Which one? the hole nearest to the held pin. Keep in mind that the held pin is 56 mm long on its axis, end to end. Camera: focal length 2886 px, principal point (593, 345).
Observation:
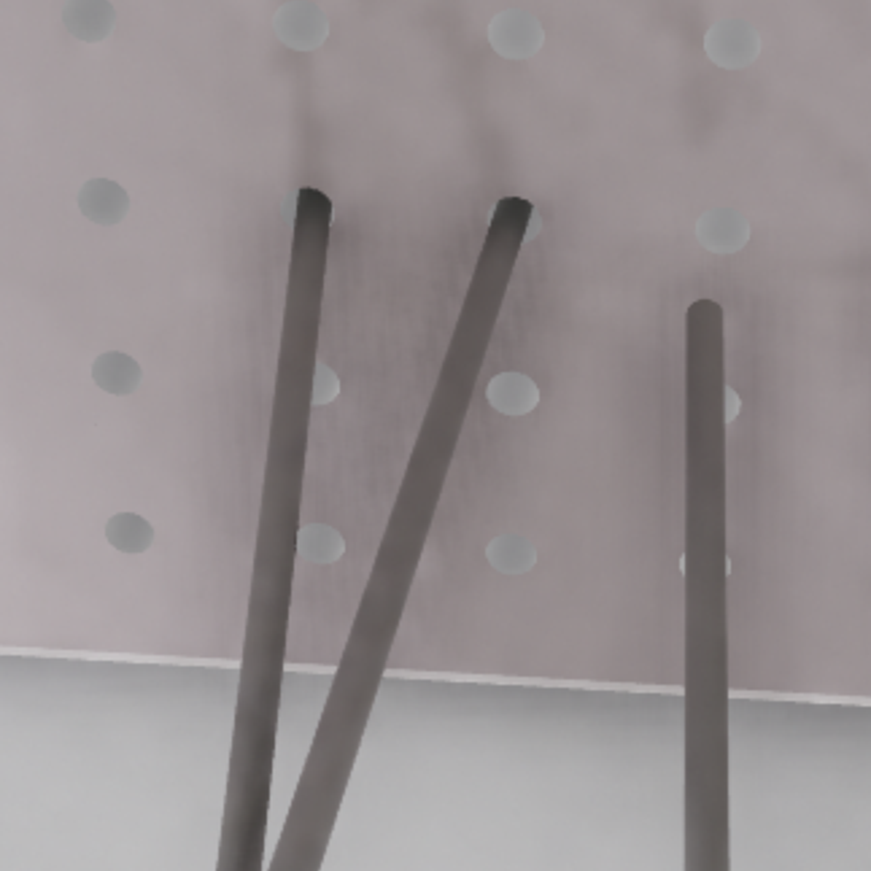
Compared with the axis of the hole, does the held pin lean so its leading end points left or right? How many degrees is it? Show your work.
Leading end at (704, 305)
30 mm back along its center line: (706, 824)
If it were straight, that would be at (656, 730)
The difference has a component of 61.1 px right
At about 27.21 px/mm, that's 61.1 / 27.21 = 2.2 mm
Its tail end leans asin(2.2 / 30) = 4° that way, so its leading end points left
So: 4 deg left

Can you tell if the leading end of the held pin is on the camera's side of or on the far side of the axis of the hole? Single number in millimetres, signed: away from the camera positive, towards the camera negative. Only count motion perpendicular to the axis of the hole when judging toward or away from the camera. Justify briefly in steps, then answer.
Leading end at (704, 305), hole at (722, 231)
Gap along the axis ≈ 6.9 mm
Pushed straight in, it lands at (713, 229)
Its miss has a component of 0.0 px towards the camera
Scale that way ≈ 18.45 px/mm
Offset = 0.0 / 18.45 = 0.0 mm
So: 0.0

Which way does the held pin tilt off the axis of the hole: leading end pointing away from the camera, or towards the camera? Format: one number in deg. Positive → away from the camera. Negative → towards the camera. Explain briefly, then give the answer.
If it were straight, the held pin would be seen about 31° from end-on
It's seen about 40° from end-on
Its tail end leans 40 - 31 = 9° away from the camera, so its leading end points towards the camera
So: -9
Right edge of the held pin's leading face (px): (723, 306)
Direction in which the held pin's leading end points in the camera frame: [0.03, -0.66, 0.76]
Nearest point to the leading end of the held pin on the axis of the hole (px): (714, 306)
